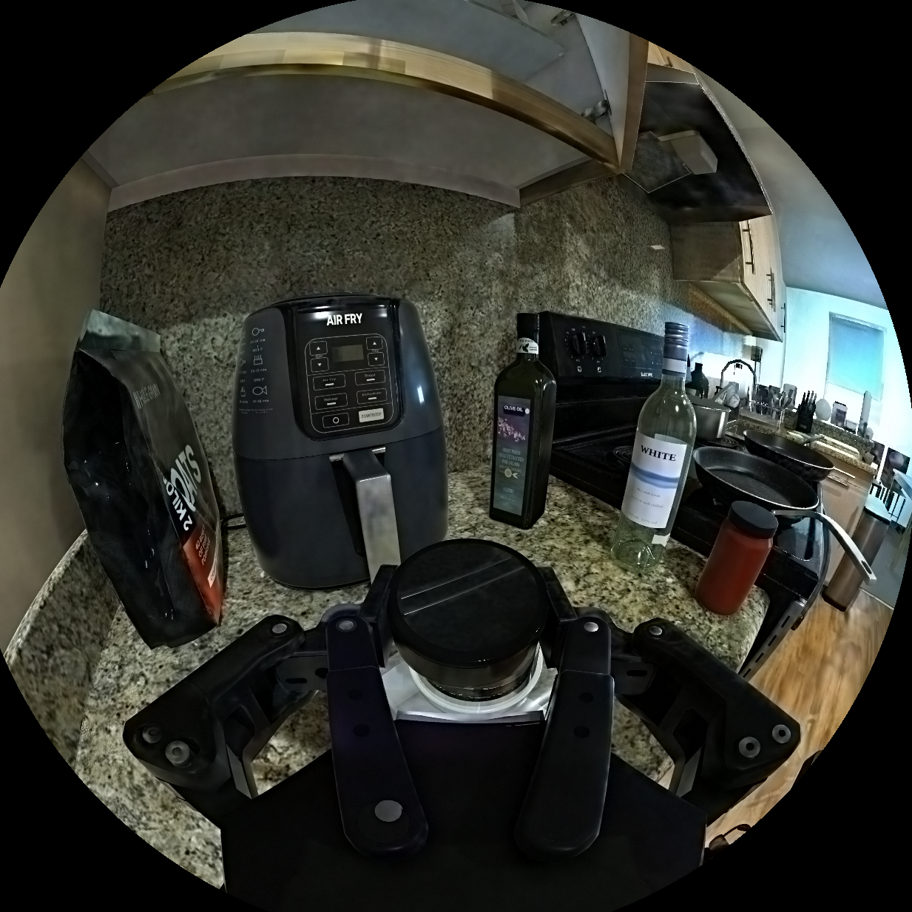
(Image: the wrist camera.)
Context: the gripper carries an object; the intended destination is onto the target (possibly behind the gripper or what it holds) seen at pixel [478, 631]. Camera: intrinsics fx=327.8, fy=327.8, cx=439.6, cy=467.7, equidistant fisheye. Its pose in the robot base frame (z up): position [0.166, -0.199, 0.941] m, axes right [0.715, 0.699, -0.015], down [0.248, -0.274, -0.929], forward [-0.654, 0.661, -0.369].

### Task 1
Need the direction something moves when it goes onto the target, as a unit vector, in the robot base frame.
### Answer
[0.00, 0.00, -1.00]

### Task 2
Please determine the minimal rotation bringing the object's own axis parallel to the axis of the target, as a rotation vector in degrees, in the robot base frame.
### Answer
[-6, -5, 0]

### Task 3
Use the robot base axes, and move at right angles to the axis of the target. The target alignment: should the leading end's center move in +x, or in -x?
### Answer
+x

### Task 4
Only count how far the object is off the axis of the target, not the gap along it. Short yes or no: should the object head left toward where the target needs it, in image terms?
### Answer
No

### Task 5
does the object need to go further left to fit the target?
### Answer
no

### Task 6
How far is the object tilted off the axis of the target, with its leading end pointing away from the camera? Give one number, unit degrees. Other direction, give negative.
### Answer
7

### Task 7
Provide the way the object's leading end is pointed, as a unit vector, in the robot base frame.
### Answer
[-0.09, 0.10, -0.99]

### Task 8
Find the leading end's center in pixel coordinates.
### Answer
[466, 622]

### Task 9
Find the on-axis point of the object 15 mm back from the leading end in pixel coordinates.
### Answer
[467, 598]

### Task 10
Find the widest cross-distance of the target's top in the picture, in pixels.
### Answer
128 px

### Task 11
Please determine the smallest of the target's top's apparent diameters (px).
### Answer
94 px

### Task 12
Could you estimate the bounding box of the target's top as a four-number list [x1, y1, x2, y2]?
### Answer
[413, 589, 541, 684]

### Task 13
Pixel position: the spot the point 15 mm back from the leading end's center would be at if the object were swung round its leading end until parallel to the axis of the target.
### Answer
[467, 594]

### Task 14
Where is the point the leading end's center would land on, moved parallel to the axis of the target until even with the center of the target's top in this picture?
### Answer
[465, 631]

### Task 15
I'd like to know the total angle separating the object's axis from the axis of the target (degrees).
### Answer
7°
